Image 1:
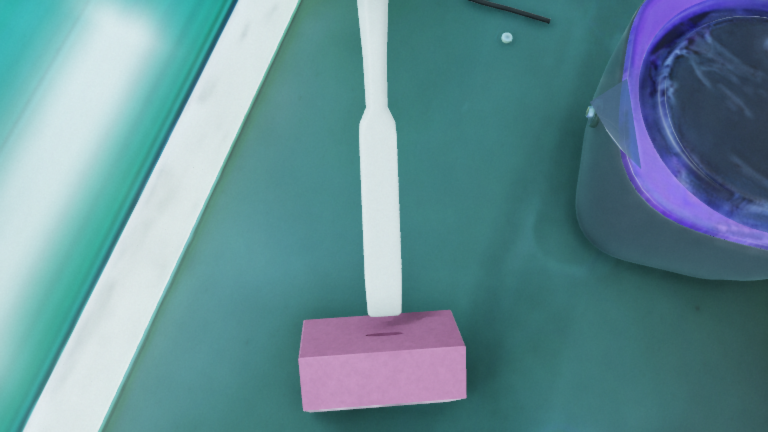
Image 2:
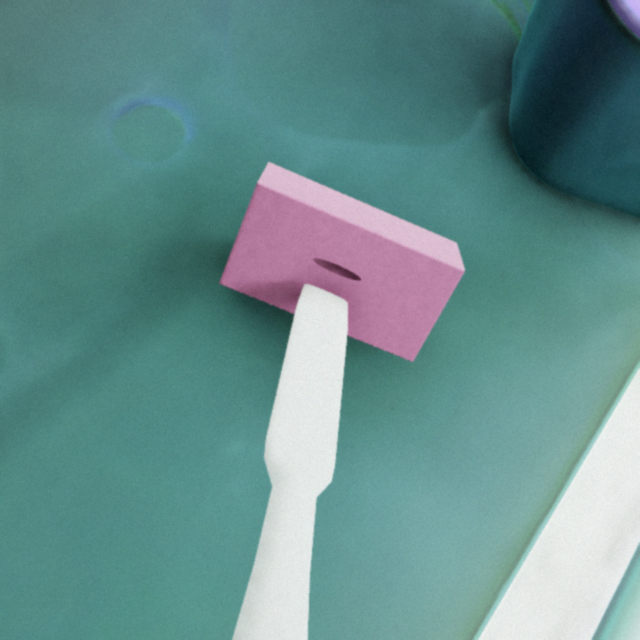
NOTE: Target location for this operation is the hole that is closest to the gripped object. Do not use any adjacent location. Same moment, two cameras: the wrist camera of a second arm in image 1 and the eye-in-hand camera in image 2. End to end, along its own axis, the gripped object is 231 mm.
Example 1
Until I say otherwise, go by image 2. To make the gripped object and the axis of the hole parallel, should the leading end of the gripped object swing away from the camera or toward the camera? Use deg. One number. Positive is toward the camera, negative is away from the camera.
1
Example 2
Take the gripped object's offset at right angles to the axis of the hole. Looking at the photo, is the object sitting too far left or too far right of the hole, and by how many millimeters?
Too far left, 2.7 mm
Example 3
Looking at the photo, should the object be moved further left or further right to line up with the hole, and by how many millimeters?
Further right, 2.7 mm
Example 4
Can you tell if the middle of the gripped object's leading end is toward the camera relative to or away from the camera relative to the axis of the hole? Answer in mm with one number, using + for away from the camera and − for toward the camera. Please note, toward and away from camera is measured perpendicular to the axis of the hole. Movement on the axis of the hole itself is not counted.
6.2
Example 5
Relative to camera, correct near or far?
Near
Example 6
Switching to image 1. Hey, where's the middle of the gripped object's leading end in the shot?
x=384, y=315
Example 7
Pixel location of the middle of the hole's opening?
x=384, y=334
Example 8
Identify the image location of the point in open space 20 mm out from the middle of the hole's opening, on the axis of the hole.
x=382, y=296
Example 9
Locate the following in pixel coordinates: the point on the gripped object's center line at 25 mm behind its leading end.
x=382, y=269
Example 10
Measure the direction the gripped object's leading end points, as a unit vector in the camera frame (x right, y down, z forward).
[0.04, 0.95, 0.30]
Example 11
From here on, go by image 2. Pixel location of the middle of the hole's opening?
x=337, y=269
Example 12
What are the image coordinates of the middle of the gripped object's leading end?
x=326, y=292
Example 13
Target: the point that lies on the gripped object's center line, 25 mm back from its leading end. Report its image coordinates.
x=321, y=324
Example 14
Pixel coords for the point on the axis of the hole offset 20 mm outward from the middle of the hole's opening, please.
x=333, y=293
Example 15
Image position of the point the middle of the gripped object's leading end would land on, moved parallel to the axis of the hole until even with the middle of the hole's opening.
x=327, y=284
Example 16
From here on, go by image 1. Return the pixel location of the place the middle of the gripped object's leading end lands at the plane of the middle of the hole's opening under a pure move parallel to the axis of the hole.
x=385, y=328
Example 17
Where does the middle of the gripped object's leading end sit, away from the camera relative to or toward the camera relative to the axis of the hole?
Away
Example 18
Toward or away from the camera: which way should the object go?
Toward the camera
